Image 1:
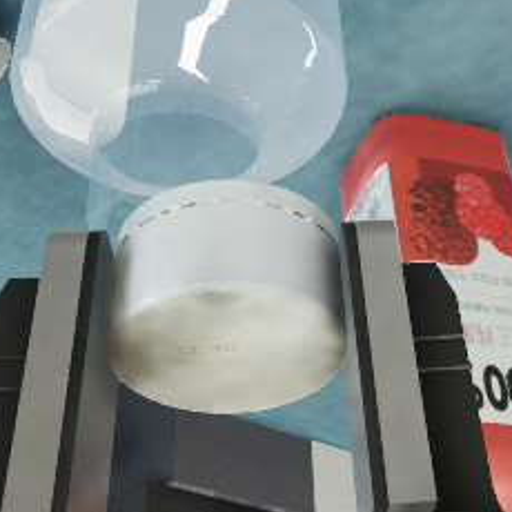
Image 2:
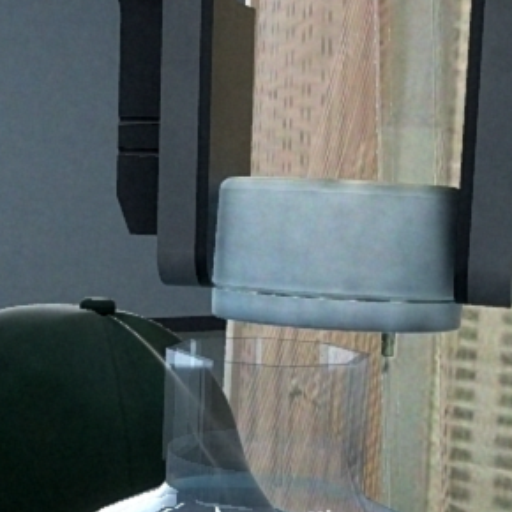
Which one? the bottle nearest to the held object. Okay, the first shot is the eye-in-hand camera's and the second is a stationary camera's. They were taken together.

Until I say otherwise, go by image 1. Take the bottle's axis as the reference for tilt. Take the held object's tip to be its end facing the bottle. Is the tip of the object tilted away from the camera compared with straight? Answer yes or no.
yes

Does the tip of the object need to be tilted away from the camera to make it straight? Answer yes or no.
no

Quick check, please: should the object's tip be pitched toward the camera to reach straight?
Yes

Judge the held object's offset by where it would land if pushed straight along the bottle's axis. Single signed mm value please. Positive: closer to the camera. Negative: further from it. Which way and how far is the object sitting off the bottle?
2.5

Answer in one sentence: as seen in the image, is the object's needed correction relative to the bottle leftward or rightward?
Its needed correction is leftward.
